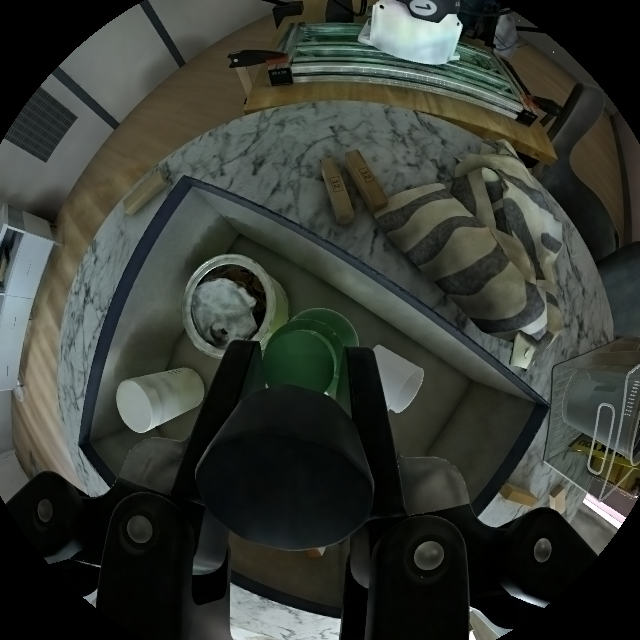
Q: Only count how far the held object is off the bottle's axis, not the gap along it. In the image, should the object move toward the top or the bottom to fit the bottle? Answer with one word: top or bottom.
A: top
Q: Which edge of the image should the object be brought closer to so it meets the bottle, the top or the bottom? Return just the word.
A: top
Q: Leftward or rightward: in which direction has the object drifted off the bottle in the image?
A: Rightward
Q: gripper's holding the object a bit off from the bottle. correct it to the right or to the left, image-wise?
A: to the left
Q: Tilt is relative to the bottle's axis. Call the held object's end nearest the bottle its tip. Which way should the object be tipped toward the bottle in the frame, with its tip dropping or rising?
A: dropping
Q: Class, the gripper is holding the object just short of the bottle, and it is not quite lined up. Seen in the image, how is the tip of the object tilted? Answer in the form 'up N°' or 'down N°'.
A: up 8°
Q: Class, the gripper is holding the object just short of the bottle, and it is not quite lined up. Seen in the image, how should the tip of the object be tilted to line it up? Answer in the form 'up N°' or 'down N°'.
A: down 8°
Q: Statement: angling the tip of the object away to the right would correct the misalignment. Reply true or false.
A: true
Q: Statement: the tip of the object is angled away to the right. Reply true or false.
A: false
